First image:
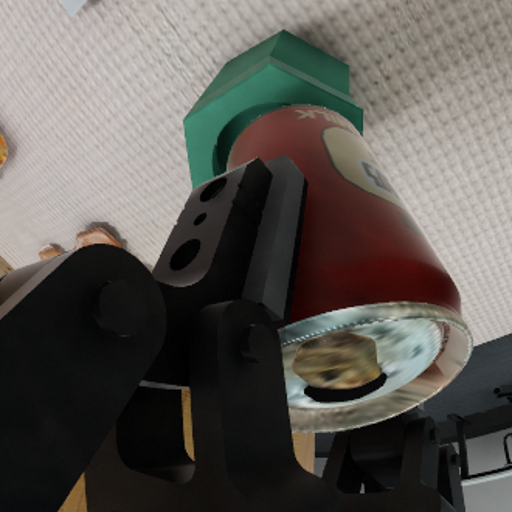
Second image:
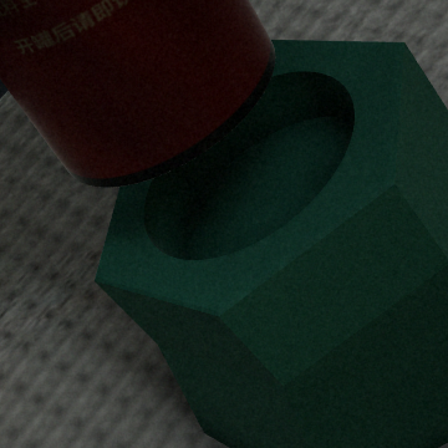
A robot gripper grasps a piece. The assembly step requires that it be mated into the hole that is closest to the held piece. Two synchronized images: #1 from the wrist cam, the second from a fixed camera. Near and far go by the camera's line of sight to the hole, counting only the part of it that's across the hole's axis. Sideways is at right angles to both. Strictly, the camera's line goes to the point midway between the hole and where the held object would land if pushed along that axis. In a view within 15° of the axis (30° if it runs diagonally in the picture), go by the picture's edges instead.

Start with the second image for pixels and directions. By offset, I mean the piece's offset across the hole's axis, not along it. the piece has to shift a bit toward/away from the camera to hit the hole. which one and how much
toward, 8.2 mm
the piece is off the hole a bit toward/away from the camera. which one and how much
away, 8.2 mm
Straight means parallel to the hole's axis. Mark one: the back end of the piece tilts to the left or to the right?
right
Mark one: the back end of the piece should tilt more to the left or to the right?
left
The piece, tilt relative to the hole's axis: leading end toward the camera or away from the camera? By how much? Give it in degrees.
1° toward
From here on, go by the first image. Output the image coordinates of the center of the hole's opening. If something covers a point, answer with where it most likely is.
[276, 164]
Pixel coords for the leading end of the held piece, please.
[298, 169]
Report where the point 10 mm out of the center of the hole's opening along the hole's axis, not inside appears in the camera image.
[277, 174]
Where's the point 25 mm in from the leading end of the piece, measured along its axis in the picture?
[307, 208]
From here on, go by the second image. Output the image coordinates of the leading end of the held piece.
[167, 104]
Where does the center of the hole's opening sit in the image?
[244, 162]
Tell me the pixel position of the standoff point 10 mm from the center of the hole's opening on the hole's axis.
[220, 132]
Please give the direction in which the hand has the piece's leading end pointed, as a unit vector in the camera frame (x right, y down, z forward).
[0.48, 0.68, 0.56]
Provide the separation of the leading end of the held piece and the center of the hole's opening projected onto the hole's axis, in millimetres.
18.9
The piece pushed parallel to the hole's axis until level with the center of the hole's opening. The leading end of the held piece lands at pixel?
[214, 161]
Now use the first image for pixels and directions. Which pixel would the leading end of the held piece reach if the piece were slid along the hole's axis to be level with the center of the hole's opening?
[294, 151]
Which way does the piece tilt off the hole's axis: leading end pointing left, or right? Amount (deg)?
1° left
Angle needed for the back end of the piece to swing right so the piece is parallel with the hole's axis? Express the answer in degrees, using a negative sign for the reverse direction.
-1
